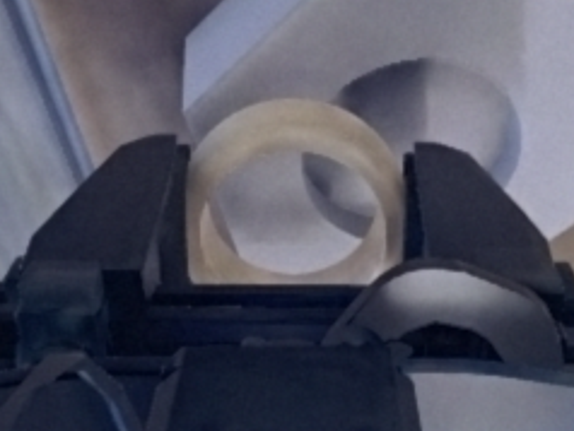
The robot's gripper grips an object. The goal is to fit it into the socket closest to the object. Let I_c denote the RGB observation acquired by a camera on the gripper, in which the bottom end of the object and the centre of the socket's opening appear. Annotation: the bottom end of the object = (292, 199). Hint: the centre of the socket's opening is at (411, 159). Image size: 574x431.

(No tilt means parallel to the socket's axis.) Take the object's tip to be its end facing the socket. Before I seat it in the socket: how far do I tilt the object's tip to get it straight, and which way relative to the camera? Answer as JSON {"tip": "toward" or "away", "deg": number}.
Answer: {"tip": "toward", "deg": 12}

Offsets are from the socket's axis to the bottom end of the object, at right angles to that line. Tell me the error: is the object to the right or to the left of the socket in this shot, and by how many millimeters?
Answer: To the left, 24.2 millimeters

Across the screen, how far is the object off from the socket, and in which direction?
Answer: 24.2 mm to the left

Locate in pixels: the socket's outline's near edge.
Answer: (394, 62)

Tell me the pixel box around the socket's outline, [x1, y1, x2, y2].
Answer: [301, 58, 521, 244]

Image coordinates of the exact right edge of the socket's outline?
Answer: (521, 132)

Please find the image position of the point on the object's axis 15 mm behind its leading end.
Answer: (292, 236)

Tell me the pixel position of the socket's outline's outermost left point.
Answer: (303, 184)

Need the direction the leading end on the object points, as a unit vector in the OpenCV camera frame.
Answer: [0.00, -0.47, 0.88]

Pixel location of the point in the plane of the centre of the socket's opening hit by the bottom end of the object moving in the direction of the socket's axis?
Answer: (289, 174)
